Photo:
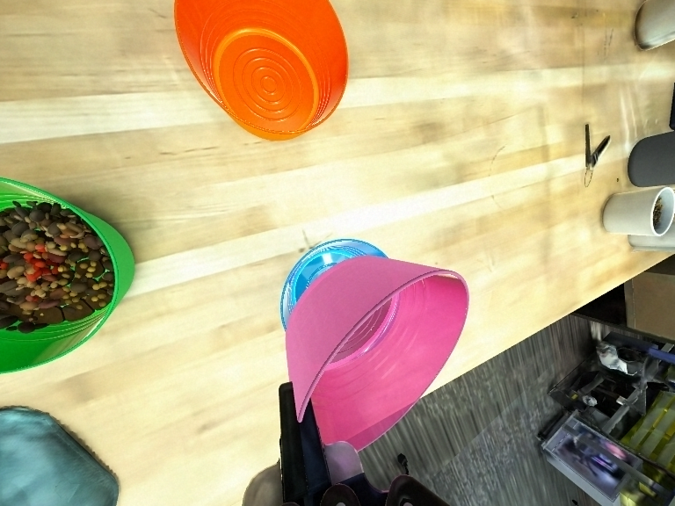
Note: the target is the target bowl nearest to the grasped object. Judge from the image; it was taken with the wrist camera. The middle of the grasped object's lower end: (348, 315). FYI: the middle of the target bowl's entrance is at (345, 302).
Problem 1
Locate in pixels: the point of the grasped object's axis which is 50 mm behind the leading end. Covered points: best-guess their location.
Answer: (402, 371)

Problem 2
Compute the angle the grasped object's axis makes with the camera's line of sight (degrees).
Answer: 53°

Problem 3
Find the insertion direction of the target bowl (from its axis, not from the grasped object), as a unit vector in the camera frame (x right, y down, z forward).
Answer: [-0.32, -0.12, 0.94]

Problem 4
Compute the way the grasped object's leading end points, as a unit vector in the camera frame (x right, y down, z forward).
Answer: [-0.53, -0.38, 0.76]

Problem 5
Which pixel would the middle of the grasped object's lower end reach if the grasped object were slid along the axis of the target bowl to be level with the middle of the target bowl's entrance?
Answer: (331, 296)

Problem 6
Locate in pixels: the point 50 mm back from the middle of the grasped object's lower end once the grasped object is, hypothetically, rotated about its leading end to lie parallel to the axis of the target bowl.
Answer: (385, 355)

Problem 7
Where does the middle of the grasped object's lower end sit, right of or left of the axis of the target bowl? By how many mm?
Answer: left, 14 mm

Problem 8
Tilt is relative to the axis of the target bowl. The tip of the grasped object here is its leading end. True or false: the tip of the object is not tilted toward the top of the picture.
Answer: False

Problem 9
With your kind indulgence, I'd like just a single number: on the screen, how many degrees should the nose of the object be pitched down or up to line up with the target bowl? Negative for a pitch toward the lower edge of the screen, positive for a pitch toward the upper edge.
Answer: -16°

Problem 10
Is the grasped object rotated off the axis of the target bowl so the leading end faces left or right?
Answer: left

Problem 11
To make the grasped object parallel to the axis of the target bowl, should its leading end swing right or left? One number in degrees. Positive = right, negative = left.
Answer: 15

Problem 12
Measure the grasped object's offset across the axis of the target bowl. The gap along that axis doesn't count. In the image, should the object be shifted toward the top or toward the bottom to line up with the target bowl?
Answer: Toward the bottom

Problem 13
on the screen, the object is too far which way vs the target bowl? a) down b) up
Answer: b
